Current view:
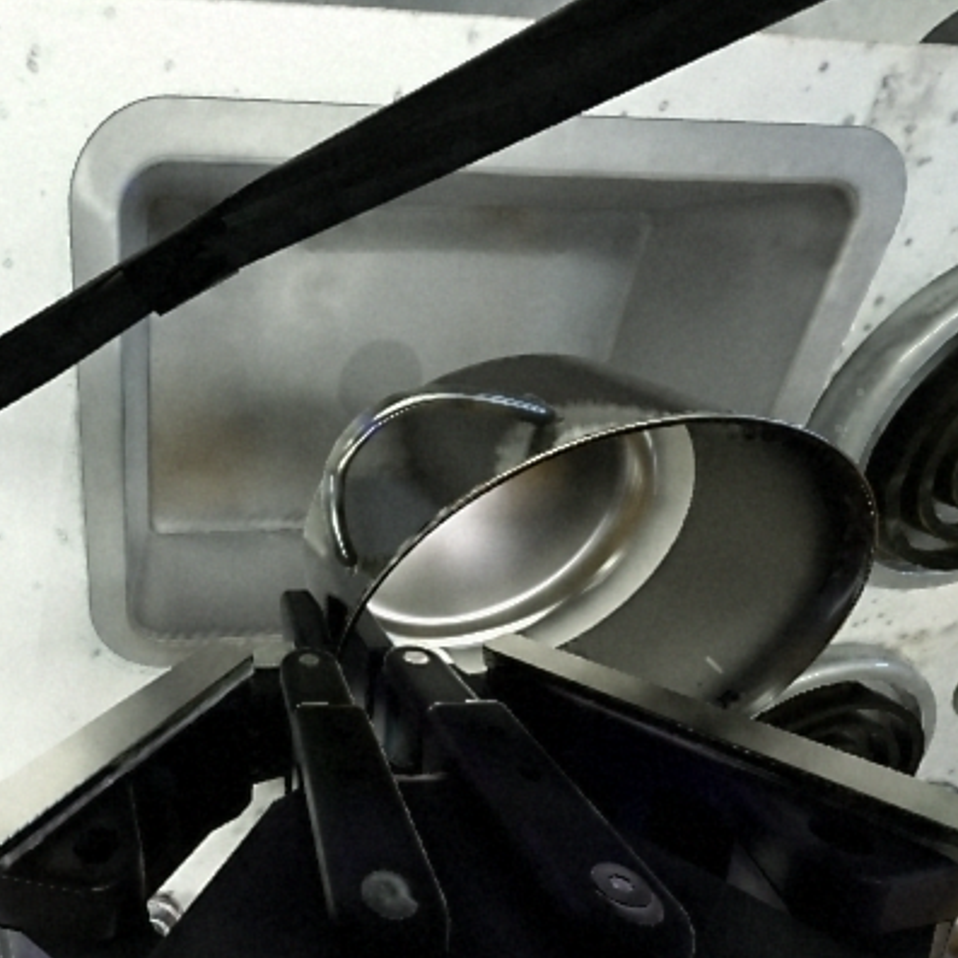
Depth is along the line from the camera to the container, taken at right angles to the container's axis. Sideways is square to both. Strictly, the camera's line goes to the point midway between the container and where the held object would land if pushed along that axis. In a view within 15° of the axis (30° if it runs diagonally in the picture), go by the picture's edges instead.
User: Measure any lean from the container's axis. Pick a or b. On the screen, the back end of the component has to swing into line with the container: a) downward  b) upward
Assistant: b
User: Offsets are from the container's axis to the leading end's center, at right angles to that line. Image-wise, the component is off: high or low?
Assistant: Low
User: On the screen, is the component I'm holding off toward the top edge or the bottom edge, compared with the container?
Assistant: bottom
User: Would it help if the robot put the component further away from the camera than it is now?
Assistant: No
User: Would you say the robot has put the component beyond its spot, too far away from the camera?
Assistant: Yes
